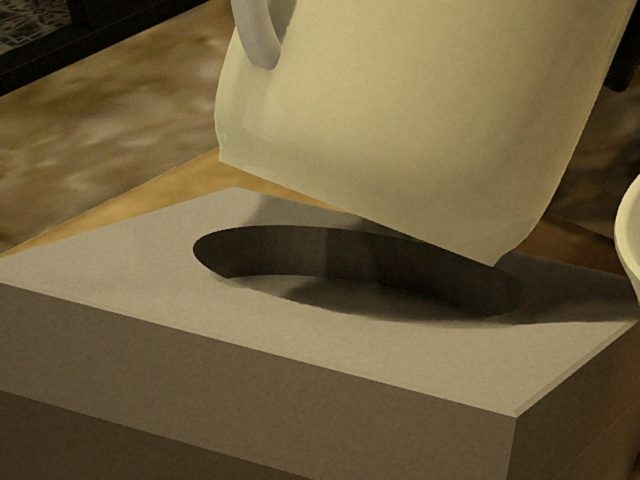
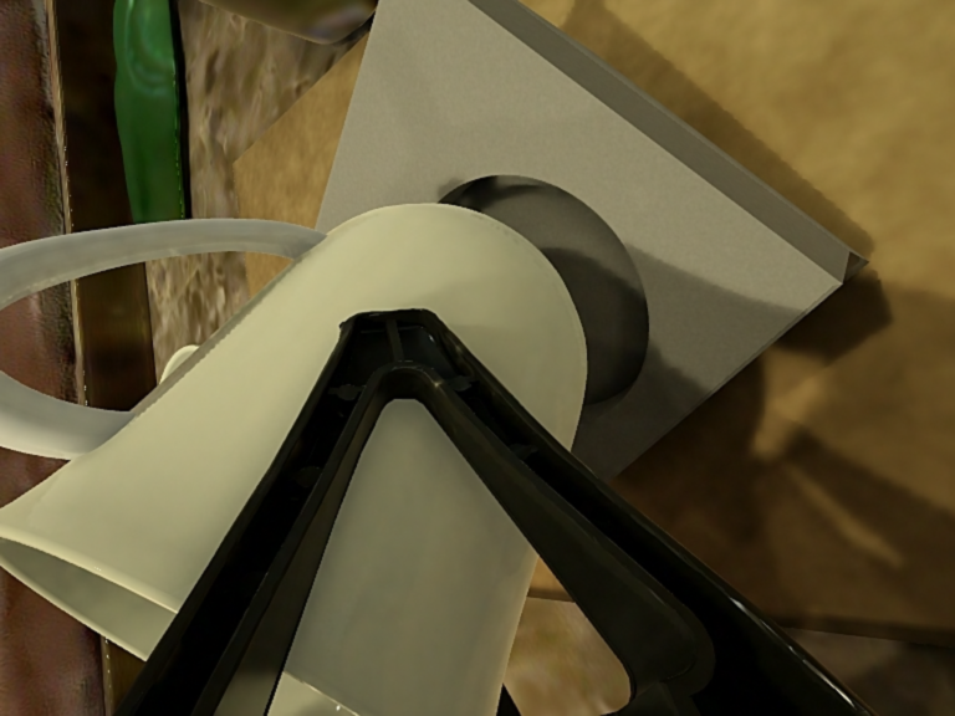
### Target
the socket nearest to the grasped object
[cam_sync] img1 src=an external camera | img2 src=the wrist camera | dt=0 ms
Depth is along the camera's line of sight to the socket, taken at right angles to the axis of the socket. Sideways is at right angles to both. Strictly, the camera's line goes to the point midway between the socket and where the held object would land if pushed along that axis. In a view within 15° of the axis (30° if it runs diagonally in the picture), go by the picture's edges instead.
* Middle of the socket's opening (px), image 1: (360, 269)
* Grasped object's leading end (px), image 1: (355, 213)
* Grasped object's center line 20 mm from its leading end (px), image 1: (388, 128)
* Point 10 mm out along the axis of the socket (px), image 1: (367, 226)
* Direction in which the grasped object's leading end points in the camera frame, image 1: [-0.36, 0.93, 0.02]
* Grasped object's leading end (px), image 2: (460, 310)
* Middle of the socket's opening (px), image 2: (516, 312)
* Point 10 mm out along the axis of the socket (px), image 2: (498, 326)
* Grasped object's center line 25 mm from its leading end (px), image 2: (420, 375)
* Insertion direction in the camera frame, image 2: [0.53, -0.43, 0.73]
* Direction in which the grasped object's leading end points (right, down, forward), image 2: [0.37, -0.68, 0.64]
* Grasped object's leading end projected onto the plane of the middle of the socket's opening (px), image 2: (488, 291)
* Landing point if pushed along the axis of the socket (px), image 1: (346, 277)
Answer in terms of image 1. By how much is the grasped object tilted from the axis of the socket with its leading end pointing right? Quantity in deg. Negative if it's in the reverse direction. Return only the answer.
-13
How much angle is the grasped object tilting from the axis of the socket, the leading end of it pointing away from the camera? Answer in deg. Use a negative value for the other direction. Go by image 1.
-12
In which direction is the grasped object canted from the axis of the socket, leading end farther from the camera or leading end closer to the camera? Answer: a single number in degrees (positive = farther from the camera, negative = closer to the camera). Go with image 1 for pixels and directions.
-12
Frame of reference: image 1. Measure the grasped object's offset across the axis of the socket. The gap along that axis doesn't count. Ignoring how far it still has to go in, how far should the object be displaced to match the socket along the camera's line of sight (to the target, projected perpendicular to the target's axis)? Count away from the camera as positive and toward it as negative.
+10 mm
